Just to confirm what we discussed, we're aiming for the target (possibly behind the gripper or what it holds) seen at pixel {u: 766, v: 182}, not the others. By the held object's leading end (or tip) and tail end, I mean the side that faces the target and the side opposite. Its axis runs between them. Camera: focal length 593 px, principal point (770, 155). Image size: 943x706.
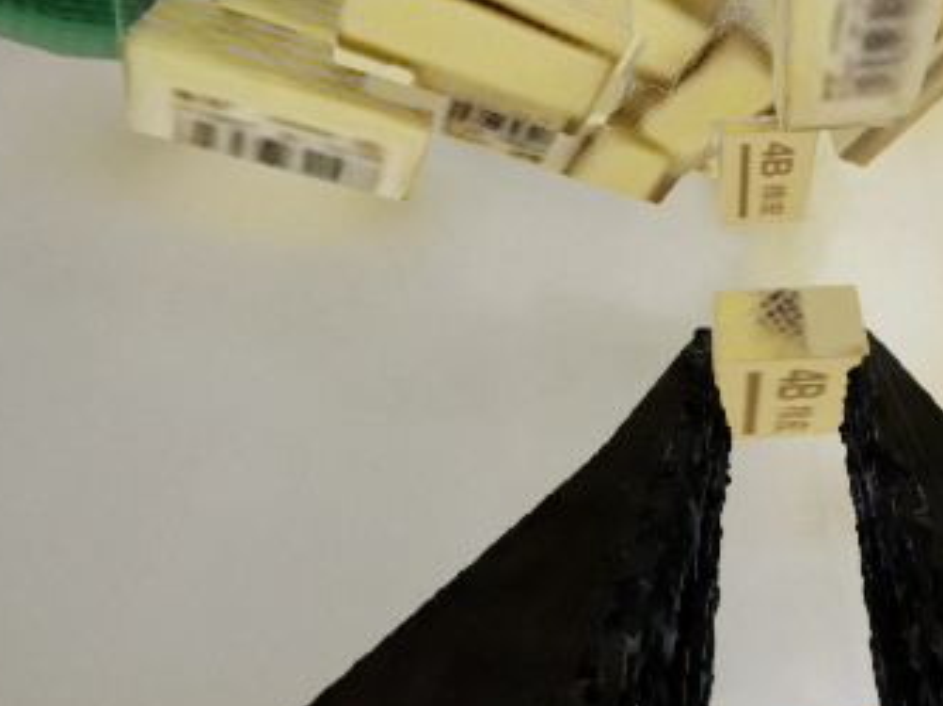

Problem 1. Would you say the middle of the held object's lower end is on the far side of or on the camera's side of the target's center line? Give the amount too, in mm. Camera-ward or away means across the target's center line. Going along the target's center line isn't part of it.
4.0 mm to the far side

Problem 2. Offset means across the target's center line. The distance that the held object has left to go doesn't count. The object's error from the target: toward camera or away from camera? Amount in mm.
Away from camera, 4.0 mm.

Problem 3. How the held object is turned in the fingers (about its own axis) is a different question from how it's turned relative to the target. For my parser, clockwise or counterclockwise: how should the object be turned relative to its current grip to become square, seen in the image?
counterclockwise

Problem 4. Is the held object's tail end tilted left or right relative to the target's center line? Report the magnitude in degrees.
3 deg left

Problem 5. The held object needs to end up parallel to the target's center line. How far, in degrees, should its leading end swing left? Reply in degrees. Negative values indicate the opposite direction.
+3

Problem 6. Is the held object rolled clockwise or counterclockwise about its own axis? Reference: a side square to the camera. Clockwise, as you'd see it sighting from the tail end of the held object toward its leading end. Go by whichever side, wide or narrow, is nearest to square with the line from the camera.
clockwise
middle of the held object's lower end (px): (777, 335)
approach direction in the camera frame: [-0.13, -0.72, 0.68]
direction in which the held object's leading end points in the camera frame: [-0.08, -0.73, 0.68]
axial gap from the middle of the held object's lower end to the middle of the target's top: 29.6 mm
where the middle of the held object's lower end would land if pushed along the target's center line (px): (756, 196)
